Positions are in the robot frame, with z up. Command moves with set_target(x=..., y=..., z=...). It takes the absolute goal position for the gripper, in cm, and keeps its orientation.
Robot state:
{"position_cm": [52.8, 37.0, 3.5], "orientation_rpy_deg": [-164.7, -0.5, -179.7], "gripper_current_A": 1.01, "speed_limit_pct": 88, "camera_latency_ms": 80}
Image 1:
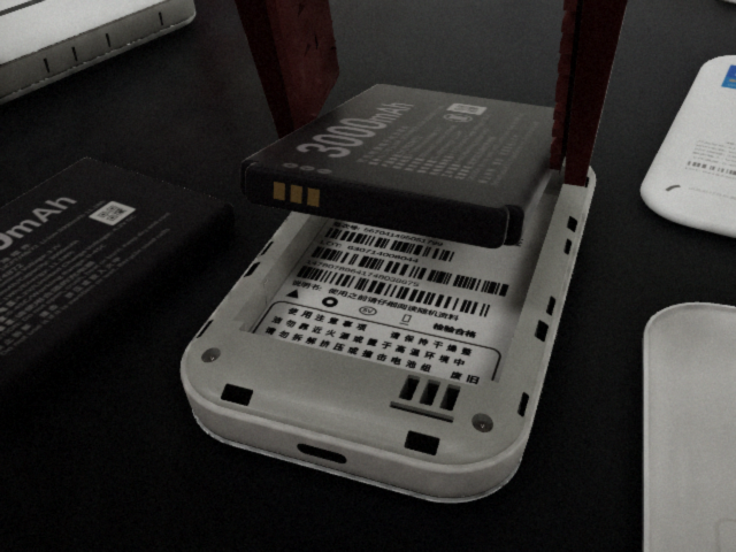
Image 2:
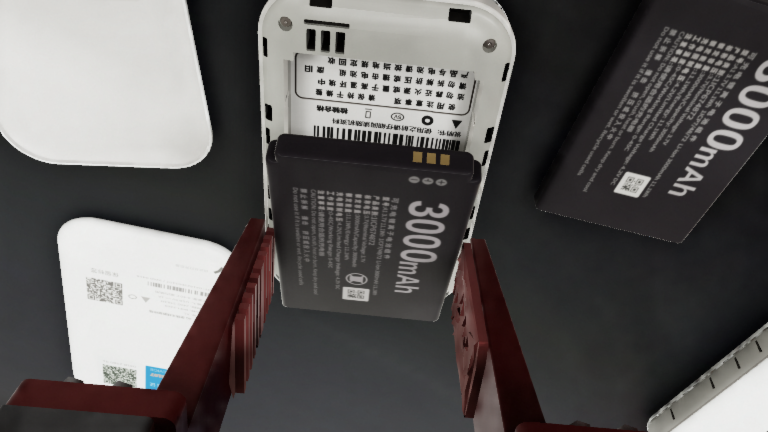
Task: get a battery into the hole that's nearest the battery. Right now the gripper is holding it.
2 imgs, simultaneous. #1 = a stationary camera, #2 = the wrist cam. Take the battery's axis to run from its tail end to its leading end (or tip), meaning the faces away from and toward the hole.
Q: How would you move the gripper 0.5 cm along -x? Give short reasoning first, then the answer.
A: Now at [52.8, 37.0, 3.5]
Move by [-0.5, 0.0, 0.0]
x: 52.8 - 0.5 = 52.3
y: 37.0 + 0.0 = 37.0
z: 3.5 + 0.0 = 3.5
Final answer: set_target(x=52.3, y=37.0, z=3.5)
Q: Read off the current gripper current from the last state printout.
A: 1.01 A
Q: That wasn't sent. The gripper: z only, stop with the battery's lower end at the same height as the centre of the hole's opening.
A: set_target(x=52.8, y=37.0, z=2.0)
